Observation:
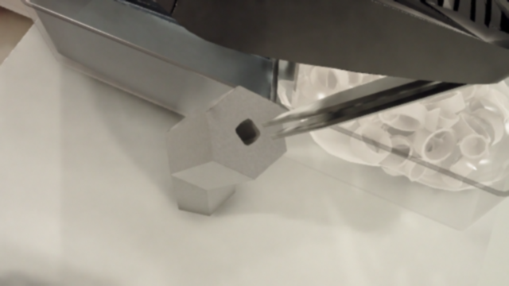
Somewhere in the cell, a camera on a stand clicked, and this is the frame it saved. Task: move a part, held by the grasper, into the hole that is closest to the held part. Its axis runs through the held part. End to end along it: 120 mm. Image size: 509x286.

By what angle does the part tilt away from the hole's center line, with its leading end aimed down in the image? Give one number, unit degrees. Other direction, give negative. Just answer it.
-1

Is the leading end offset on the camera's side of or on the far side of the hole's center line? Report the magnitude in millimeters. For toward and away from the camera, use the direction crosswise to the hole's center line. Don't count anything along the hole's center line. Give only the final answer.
10.2 mm to the camera's side

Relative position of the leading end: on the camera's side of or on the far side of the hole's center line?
camera's side

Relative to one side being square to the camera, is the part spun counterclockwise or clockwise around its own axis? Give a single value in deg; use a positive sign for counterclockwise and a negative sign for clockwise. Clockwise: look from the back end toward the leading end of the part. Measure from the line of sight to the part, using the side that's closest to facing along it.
+22
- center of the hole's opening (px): [248, 132]
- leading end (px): [267, 130]
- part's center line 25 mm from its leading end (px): [310, 117]
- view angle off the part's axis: 29°
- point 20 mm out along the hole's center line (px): [274, 122]
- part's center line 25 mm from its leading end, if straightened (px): [309, 115]
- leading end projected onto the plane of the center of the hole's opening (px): [225, 145]
